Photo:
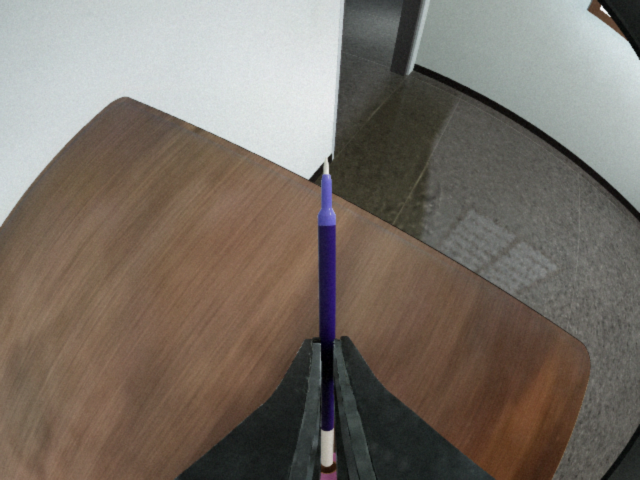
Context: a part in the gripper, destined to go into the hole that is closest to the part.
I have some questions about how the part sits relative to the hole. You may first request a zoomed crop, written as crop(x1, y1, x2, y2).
crop(280, 380, 380, 480)
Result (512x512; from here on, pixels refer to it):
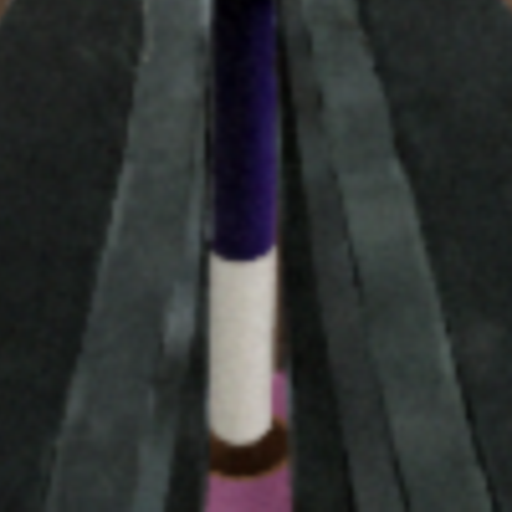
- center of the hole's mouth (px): x=240, y=443
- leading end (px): x=240, y=421
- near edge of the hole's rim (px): x=240, y=476
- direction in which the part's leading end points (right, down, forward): [0.01, 0.99, 0.17]
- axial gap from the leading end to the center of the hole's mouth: 3 mm
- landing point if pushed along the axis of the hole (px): x=240, y=441
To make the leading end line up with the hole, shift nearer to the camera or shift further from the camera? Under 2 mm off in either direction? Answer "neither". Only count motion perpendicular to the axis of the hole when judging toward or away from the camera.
neither
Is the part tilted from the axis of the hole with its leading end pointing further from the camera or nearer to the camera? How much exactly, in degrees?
further, 8°
